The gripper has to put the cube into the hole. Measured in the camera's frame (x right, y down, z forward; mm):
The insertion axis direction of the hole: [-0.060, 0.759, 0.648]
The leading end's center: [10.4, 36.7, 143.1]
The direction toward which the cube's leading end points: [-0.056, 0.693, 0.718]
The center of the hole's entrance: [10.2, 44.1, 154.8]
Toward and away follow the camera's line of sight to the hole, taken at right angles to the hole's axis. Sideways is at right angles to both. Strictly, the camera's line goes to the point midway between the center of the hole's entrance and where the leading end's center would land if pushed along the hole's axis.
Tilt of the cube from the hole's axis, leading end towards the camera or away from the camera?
away
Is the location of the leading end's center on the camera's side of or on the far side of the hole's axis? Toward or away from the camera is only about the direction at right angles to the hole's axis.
camera's side
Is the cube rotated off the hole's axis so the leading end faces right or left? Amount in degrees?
left, 0.9 degrees
